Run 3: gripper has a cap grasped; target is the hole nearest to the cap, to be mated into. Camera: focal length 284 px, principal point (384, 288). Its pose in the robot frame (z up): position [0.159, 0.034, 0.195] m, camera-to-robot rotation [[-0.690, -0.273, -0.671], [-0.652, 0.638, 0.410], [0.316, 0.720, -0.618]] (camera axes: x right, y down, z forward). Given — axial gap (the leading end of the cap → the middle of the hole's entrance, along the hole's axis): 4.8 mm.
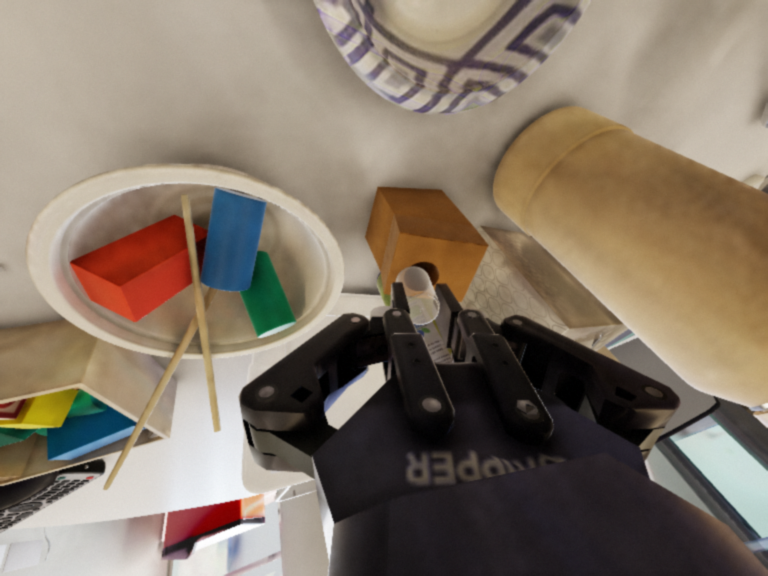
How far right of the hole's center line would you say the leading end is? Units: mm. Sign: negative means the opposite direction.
-6.9
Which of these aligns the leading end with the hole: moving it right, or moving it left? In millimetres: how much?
right, 6.9 mm
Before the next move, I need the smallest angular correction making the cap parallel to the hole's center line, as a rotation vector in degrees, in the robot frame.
[-7, -9, 2]
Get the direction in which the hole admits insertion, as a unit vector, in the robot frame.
[-0.30, 0.00, -0.95]
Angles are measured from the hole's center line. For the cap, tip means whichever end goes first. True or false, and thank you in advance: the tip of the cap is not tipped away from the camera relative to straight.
False
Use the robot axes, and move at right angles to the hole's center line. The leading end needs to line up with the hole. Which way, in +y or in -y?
-y
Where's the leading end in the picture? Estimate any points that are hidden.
(412, 282)
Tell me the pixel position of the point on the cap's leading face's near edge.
(407, 267)
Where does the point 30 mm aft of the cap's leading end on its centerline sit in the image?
(419, 303)
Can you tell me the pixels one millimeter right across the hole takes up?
1.5
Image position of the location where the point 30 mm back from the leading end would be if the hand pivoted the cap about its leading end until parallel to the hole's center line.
(421, 311)
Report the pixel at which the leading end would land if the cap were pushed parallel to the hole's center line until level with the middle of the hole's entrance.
(411, 278)
